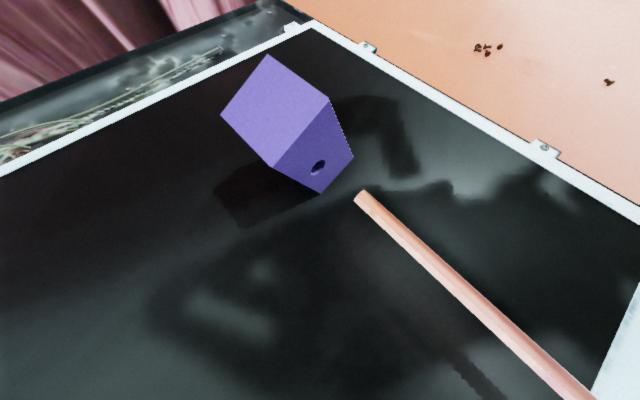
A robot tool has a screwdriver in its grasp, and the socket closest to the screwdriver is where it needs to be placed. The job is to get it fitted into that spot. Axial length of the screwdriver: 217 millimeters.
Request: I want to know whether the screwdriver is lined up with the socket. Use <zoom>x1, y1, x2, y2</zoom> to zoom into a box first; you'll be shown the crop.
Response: <zoom>290, 110, 420, 240</zoom>
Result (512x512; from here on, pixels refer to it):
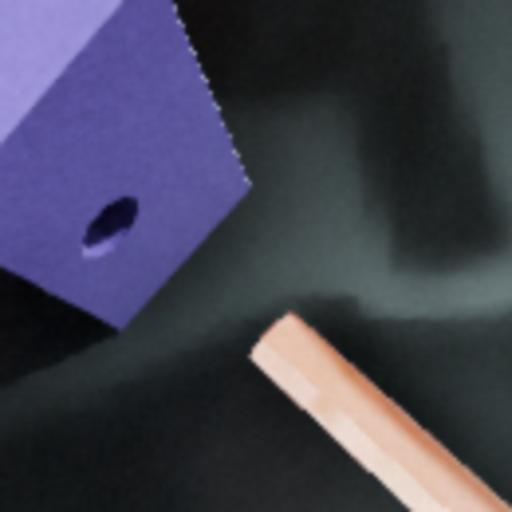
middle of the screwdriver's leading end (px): [271, 335]
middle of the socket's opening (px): [110, 228]
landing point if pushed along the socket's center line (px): [137, 215]
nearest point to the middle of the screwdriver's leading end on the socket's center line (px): [246, 352]
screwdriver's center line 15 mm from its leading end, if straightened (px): [392, 442]
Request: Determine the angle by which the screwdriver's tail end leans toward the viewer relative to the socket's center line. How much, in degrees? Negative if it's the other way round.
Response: 1
